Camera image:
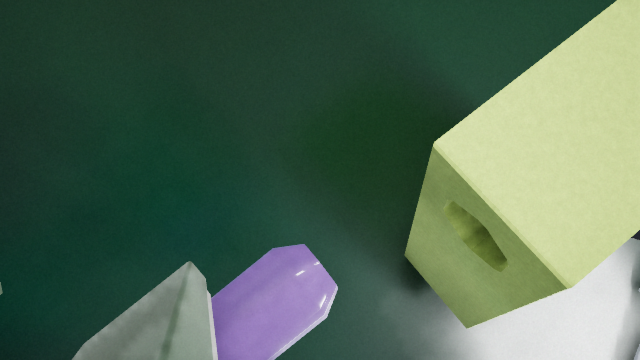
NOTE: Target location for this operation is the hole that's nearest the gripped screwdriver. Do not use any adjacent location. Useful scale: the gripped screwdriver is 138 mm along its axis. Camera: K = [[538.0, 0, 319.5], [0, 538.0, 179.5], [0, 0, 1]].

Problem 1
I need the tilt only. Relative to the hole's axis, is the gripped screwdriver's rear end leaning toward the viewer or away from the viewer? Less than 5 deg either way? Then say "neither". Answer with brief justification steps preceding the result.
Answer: Leading end at (321, 266)
20 mm back along its center line: (234, 335)
If it were straight, that would be at (233, 334)
The difference has a component of 0.2 px toward the viewer
At about 1.01 px/mm, that's 0.2 / 1.01 = 0.2 mm
Its rear end leans asin(0.2 / 20) = 1° that way, so its leading end points away from the viewer
Answer: neither
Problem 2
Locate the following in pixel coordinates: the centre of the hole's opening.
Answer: (474, 235)
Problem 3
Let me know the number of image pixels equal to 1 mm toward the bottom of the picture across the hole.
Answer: 5.4
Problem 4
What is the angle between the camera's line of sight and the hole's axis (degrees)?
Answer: 74
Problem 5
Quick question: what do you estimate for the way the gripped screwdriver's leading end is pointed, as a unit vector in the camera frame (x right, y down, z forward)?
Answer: [0.78, -0.61, 0.14]
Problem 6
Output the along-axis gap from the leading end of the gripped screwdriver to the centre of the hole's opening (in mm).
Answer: 26.8
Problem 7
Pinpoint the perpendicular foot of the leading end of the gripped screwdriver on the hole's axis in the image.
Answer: (365, 324)
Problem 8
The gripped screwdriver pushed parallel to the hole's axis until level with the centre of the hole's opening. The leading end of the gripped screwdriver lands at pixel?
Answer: (431, 179)
